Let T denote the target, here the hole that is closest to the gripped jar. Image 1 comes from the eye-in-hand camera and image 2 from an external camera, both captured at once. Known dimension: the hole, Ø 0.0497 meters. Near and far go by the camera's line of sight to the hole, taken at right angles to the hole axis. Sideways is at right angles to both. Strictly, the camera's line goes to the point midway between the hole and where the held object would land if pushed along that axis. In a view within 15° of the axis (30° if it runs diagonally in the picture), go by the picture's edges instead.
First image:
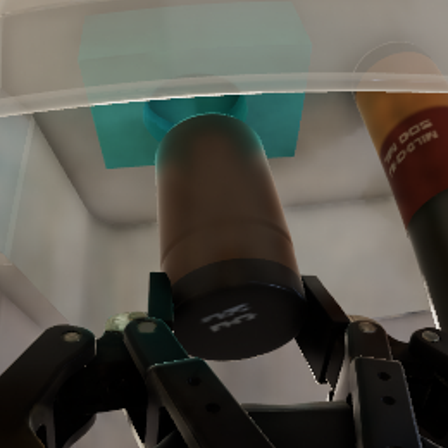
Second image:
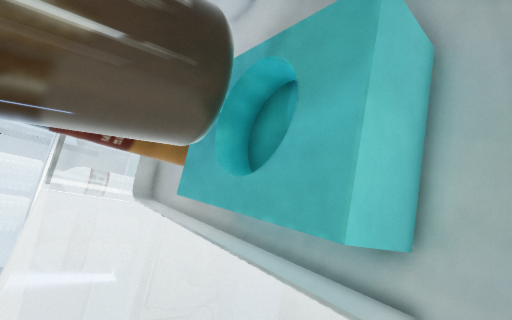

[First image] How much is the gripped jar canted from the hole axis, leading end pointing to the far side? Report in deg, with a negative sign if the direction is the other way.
9
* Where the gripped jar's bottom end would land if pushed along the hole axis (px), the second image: [246, 103]
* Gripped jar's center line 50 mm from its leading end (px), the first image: [222, 234]
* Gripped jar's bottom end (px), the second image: [203, 81]
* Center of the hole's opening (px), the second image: [249, 115]

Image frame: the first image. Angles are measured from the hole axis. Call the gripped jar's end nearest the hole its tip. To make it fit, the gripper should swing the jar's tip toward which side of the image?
Right

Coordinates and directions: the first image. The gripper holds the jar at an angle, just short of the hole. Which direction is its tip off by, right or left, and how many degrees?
Left, 2 degrees
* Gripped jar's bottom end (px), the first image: [208, 153]
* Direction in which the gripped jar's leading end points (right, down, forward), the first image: [0.01, -0.74, 0.68]
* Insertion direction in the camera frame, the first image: [0.02, -0.84, 0.55]
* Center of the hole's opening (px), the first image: [195, 114]

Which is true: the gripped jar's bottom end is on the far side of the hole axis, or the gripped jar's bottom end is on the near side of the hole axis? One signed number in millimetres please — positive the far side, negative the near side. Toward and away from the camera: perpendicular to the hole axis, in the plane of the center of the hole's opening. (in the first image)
6

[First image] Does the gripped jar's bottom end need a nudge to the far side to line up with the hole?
No
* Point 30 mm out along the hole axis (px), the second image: [178, 81]
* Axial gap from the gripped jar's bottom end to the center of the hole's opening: 20 mm
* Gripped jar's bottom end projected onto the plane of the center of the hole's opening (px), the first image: [204, 123]

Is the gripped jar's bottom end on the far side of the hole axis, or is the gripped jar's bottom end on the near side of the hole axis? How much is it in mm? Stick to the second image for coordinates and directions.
Far side, 6 mm

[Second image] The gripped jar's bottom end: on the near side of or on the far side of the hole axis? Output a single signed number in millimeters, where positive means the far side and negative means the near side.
6
